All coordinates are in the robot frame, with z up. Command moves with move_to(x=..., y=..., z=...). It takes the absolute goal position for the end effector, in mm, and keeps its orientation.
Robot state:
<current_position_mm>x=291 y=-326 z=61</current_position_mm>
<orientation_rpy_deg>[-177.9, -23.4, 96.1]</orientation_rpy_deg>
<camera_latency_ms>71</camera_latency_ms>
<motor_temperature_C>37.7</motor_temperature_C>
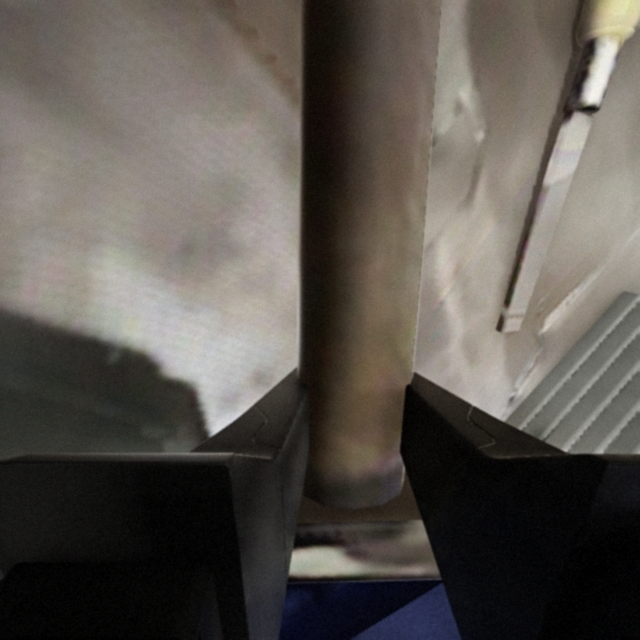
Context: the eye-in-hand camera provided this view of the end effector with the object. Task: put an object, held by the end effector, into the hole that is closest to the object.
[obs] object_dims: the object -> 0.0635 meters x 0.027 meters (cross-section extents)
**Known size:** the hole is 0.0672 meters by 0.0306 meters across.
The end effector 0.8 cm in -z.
move_to(x=291, y=-326, z=53)
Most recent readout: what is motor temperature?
37.7 C
